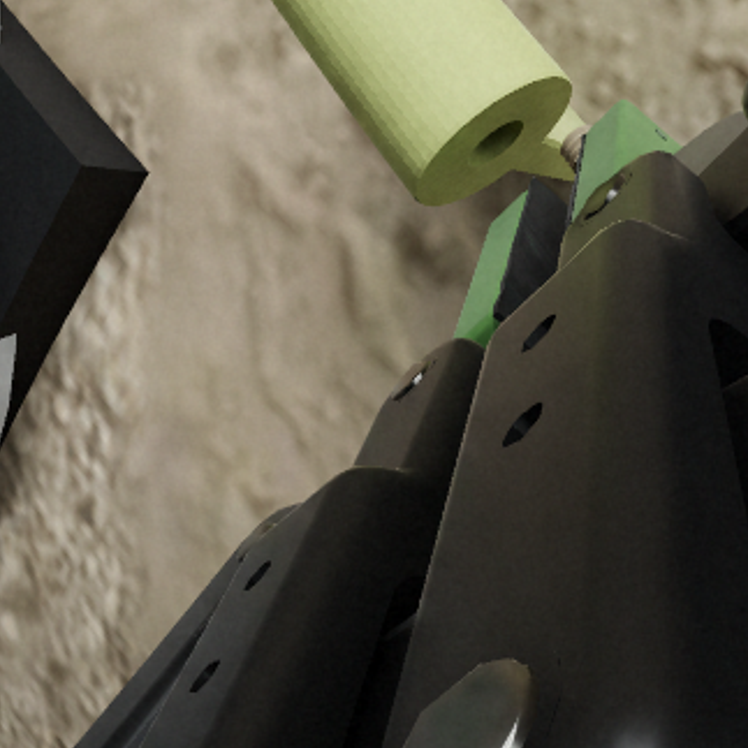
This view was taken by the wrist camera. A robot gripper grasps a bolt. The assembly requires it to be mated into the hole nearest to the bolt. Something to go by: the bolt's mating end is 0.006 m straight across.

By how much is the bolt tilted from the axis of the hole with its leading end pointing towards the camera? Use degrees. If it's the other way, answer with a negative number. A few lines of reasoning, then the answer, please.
If it were straight, the bolt would be seen about 73° from end-on
It's seen about 62° from end-on
Its rear end leans 73 - 62 = 11° nearer to the camera, so its leading end points further from the camera
Final answer: -11

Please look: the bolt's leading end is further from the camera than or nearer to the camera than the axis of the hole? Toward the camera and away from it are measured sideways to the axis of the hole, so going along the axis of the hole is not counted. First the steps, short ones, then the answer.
Leading end at (578, 137), hole at (495, 143)
Gap along the axis ≈ 5.4 mm
Pushed straight in, it lands at (551, 107)
Its miss has a component of 7.2 px further from the camera
Scale that way ≈ 2.6 px/mm
Offset = 7.2 / 2.6 = 2.8 mm
Final answer: further
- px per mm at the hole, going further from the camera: 2.7
